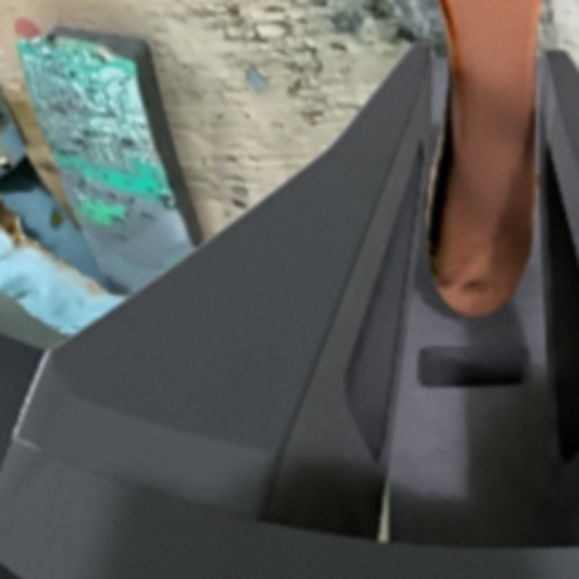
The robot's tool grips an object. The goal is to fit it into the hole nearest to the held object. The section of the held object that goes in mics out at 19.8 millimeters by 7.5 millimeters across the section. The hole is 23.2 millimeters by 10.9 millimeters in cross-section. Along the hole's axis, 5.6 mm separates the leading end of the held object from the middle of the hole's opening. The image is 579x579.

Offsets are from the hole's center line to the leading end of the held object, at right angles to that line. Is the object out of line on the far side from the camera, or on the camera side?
On the far side from the camera, 12.5 mm.
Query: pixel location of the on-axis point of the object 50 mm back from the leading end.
(483, 140)
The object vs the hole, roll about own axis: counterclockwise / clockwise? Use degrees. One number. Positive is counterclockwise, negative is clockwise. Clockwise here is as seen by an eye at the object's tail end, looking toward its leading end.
1.4
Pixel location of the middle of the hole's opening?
(474, 365)
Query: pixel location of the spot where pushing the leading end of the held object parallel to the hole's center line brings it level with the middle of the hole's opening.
(475, 319)
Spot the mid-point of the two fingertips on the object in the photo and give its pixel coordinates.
(487, 73)
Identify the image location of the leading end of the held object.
(475, 305)
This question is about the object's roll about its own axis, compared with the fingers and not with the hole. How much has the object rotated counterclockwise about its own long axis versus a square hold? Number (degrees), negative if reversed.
6.8
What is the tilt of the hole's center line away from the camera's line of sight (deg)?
28.8°
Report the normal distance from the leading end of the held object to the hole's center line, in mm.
12.5 mm
